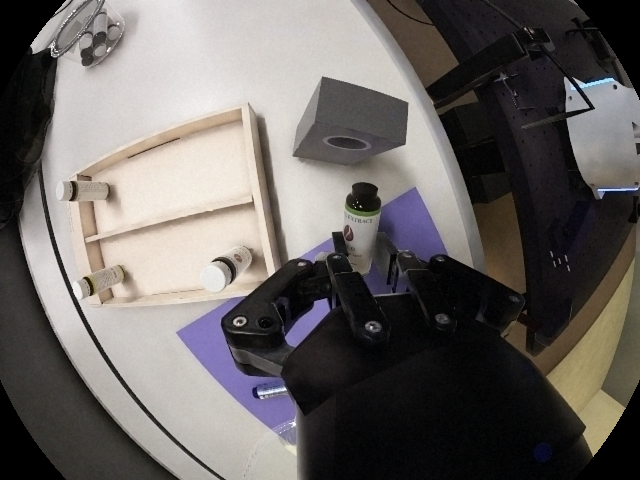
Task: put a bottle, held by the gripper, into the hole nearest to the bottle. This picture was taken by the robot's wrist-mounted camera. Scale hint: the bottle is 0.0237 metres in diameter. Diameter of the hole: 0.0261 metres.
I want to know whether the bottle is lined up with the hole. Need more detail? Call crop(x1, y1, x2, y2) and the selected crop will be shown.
crop(250, 80, 510, 340)
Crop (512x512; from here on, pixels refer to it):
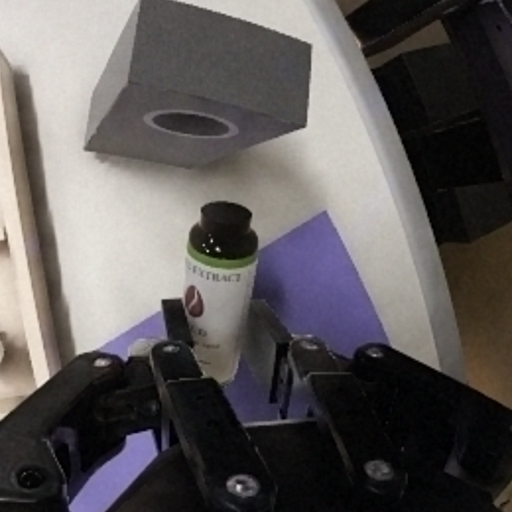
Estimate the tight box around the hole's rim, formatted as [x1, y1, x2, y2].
[152, 112, 229, 135]
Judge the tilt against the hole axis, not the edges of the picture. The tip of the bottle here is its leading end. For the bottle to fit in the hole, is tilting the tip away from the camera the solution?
Yes
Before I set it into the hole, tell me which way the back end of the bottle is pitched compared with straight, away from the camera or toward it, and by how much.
Away from the camera by 31°
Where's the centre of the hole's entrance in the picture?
(190, 125)
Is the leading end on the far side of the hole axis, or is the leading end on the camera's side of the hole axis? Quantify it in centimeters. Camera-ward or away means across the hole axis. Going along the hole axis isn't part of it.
Can't tell exactly from this view: probably between 1.4 cm to the camera's side and 0.3 cm to the camera's side. A closer look or another angle would help.
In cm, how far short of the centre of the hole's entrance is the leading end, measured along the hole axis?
2.9 cm
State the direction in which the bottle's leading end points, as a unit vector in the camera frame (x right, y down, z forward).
[0.00, -0.78, -0.62]
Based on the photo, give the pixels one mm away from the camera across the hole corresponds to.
0.8
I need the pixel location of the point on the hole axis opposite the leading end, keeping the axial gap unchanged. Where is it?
(179, 208)
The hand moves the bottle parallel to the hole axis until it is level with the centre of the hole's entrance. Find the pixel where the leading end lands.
(237, 123)
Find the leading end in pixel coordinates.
(226, 212)
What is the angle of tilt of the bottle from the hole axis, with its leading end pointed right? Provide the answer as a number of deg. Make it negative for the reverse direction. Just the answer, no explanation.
-3
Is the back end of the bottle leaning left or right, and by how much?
Right, 3°
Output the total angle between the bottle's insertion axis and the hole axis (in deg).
31 deg
